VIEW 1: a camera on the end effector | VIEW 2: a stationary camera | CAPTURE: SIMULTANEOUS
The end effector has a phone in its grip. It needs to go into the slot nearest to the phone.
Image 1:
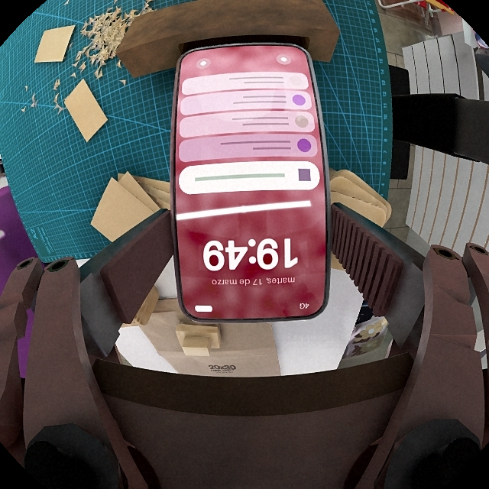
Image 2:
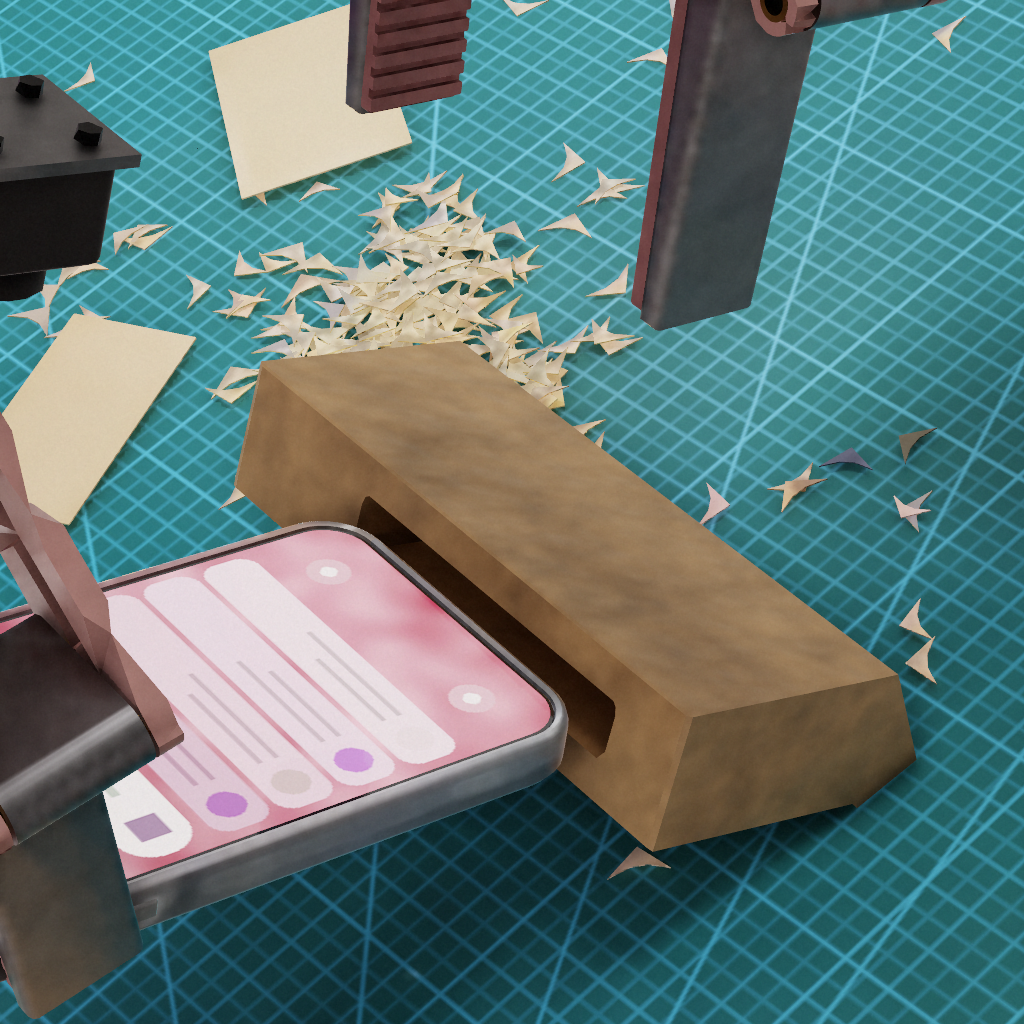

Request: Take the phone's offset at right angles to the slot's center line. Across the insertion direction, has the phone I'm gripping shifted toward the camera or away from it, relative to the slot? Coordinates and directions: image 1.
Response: It has shifted away from the camera.
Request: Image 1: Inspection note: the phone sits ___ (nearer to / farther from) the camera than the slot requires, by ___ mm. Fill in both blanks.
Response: Farther from, 2.1 mm
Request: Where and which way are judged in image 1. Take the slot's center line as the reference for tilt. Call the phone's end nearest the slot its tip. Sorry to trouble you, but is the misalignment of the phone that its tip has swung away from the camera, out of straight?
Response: No
